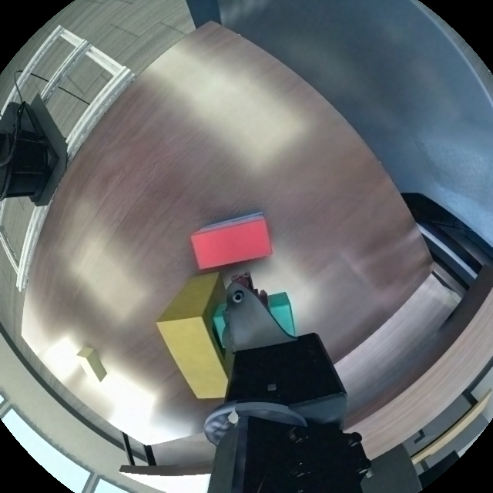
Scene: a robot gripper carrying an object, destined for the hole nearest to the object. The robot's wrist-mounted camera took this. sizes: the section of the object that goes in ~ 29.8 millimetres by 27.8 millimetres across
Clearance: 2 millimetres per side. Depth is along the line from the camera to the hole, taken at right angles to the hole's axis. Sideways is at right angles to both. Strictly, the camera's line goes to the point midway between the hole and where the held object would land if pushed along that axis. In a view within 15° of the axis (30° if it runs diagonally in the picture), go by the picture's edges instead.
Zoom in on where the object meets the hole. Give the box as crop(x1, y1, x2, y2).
crop(160, 260, 300, 400)
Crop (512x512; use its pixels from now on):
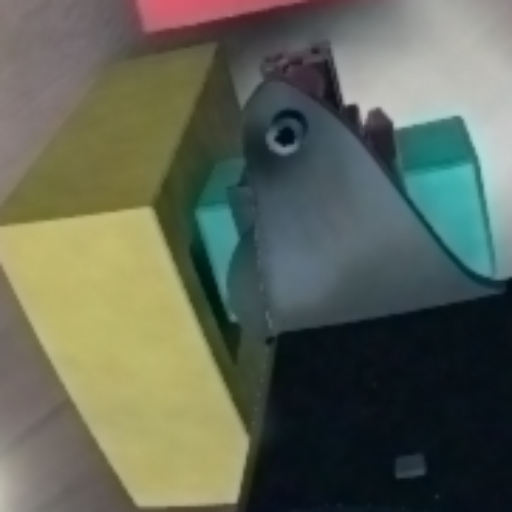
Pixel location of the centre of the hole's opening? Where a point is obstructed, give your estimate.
(222,271)
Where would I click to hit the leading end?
(221,239)
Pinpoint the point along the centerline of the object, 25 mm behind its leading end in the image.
(327,222)
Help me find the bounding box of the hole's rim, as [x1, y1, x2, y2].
[188, 176, 249, 369]
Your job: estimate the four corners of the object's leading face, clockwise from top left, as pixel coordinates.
(215,160), (245,264), (228,324), (191,208)
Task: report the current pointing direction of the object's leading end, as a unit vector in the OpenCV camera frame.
[-0.97, 0.21, 0.08]
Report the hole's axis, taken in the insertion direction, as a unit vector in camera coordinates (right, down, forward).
[-0.97, 0.23, 0.07]
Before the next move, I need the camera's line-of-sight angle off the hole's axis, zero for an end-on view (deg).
74
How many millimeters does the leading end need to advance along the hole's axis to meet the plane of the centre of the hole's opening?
1.0 mm
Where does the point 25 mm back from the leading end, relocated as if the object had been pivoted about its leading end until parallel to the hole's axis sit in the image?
(327,221)
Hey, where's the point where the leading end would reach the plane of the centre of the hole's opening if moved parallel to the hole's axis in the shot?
(216,240)
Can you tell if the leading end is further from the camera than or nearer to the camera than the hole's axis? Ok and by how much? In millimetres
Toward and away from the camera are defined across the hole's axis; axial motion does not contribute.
Unclear from this view: somewhere between 2.0 mm nearer and 9.0 mm further. I'd look again from closer, or from another side.
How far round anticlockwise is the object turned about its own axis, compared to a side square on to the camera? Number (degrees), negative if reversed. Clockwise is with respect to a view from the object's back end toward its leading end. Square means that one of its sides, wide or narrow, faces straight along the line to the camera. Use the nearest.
26
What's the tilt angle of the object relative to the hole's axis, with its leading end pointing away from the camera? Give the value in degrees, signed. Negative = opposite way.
0
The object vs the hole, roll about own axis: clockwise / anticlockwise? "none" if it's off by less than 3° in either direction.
Clockwise
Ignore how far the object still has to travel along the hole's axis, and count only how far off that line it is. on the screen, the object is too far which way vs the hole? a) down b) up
b
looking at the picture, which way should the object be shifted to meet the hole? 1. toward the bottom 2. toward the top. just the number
1
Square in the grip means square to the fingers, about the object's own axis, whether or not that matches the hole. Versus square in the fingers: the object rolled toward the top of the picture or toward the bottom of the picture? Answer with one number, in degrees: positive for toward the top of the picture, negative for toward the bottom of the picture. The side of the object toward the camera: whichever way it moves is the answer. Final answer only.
1
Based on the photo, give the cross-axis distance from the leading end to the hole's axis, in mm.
7.3
